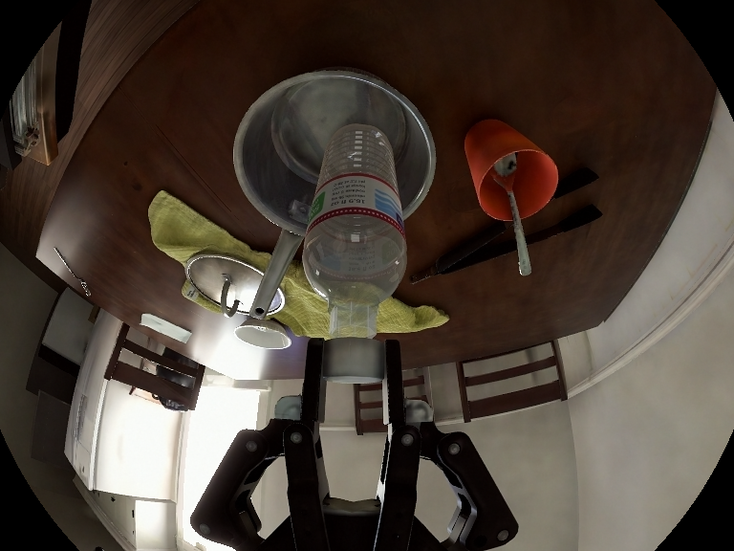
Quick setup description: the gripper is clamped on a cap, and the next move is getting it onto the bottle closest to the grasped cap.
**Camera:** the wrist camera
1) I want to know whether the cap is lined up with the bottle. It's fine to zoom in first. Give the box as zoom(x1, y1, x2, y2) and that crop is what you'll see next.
zoom(290, 270, 420, 400)
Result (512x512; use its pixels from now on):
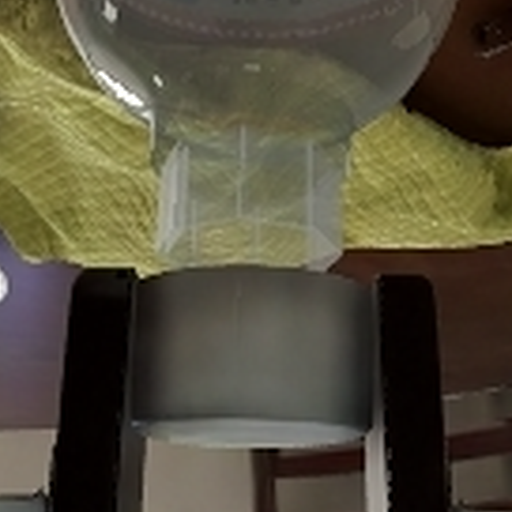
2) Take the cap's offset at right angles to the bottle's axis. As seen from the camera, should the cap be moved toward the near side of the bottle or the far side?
far
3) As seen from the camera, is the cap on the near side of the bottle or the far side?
near
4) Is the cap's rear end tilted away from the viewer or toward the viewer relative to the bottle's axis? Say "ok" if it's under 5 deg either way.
away
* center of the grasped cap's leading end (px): (249, 298)
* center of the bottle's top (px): (248, 255)
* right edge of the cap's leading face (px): (373, 299)
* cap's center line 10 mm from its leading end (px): (248, 379)
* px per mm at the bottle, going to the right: 7.6
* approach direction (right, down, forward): [0.00, -0.81, 0.58]
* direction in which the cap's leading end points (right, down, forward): [0.00, -0.87, 0.49]
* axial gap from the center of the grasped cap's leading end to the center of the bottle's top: 9.6 mm
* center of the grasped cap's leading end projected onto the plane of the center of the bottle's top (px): (251, 226)
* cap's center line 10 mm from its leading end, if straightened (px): (247, 377)
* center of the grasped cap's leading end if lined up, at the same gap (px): (246, 323)
